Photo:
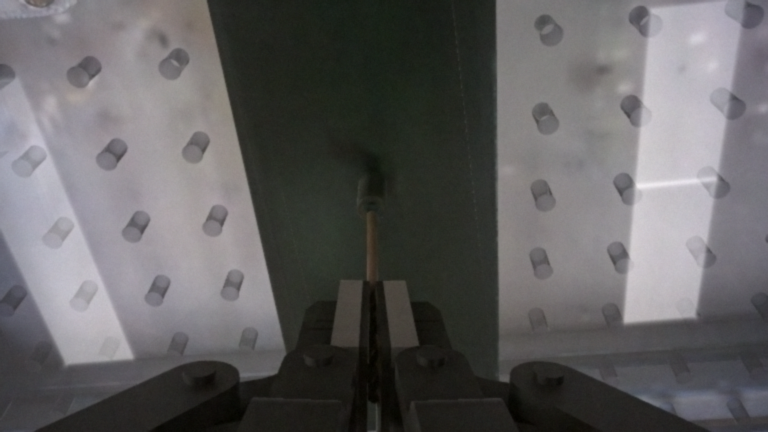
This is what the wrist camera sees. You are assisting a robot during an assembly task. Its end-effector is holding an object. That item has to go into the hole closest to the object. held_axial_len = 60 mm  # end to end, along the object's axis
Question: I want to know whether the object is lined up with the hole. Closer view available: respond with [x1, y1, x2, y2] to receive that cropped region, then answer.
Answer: [320, 170, 430, 280]
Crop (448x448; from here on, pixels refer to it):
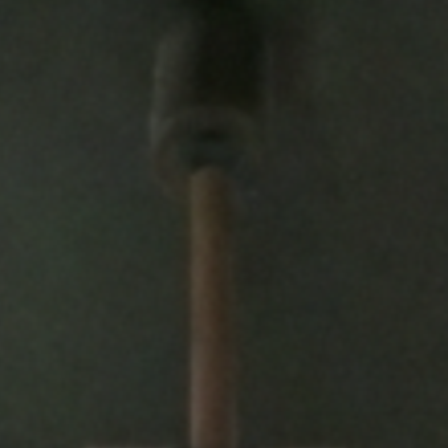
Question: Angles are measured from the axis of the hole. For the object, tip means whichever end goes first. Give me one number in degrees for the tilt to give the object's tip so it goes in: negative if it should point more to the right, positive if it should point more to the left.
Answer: -2°
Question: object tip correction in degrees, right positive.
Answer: 2
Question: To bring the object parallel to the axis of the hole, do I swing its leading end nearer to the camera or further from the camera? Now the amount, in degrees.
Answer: Further, 6°
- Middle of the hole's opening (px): (210, 160)
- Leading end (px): (211, 179)
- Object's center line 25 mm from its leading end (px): (213, 443)
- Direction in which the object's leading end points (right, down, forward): [-0.02, -0.60, 0.80]
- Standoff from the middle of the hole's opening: 2.6 mm
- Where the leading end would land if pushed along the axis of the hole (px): (212, 159)
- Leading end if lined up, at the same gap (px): (209, 181)
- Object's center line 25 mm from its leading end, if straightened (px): (201, 408)
